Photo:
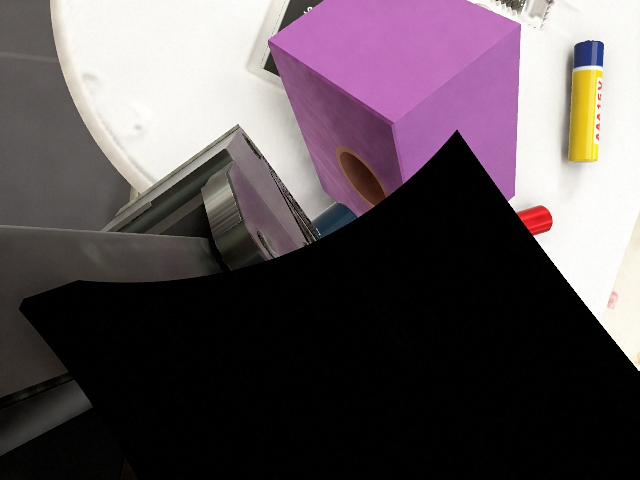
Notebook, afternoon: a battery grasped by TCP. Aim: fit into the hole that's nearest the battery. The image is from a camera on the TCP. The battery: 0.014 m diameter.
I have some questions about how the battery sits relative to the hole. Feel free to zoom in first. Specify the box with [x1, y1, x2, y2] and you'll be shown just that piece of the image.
[280, 120, 470, 310]
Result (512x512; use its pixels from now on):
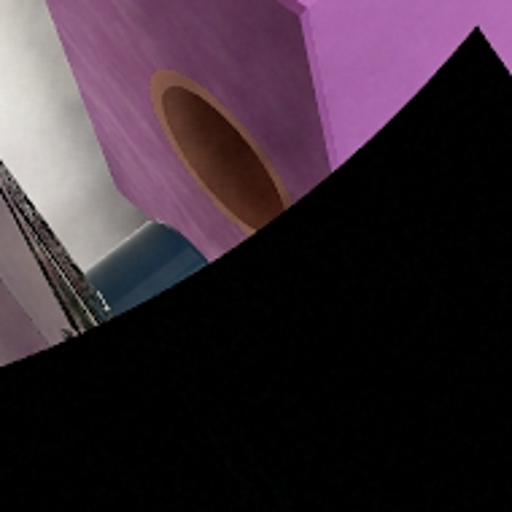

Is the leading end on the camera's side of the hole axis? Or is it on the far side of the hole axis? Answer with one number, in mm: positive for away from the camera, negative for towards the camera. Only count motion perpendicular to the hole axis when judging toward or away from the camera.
1.2

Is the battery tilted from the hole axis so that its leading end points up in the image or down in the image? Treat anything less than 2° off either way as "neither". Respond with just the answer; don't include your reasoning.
neither

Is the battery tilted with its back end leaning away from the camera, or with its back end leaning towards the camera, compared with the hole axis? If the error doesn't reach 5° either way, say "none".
none
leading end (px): (197, 273)
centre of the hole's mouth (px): (223, 162)
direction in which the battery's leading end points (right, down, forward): [0.77, -0.60, 0.20]

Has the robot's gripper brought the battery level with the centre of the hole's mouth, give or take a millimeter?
no
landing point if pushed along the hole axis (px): (263, 219)
